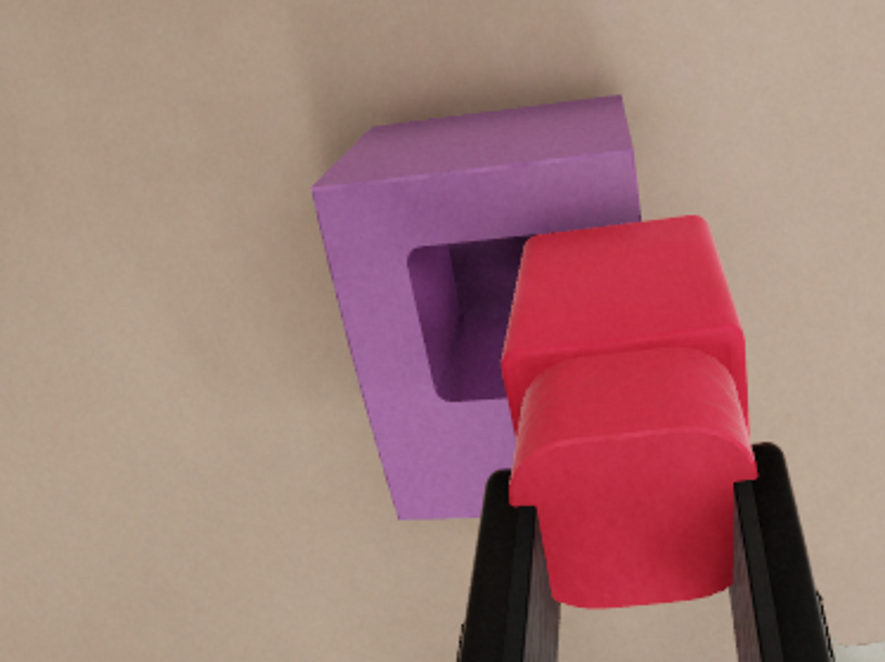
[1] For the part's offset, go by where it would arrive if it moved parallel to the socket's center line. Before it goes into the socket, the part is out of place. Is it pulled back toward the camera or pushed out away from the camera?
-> Pulled back

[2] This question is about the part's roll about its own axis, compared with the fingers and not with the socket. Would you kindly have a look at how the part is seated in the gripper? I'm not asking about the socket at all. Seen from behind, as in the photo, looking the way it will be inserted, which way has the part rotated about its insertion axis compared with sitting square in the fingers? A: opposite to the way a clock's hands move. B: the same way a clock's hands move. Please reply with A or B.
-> A

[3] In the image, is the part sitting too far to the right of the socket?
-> Yes

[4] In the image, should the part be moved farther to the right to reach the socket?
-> No
